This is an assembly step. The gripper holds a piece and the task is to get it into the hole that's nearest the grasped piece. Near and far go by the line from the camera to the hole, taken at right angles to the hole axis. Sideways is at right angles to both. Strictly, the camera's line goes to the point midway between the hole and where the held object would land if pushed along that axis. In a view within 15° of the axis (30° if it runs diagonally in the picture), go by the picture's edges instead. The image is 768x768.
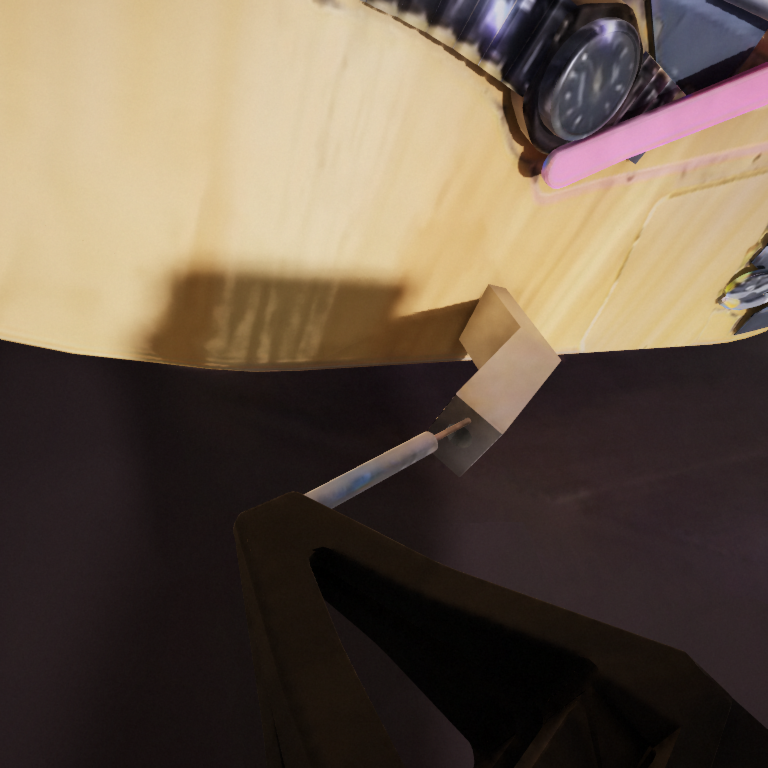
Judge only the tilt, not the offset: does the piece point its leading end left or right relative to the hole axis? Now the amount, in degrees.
15° right
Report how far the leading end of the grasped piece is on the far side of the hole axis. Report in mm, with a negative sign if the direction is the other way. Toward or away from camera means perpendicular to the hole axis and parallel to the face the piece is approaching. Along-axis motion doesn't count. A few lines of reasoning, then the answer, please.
Leading end at (468, 420), hole at (458, 435)
Gap along the axis ≈ 1.4 mm
Pushed straight in, it lands at (471, 417)
Its miss has a component of 22.0 px toward the camera
Scale that way ≈ 2.53 px/mm
Offset = 22.0 / 2.53 = 8.7 mm
Answer: -8.7
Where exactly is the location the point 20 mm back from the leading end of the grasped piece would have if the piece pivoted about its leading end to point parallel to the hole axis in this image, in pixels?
(428, 465)
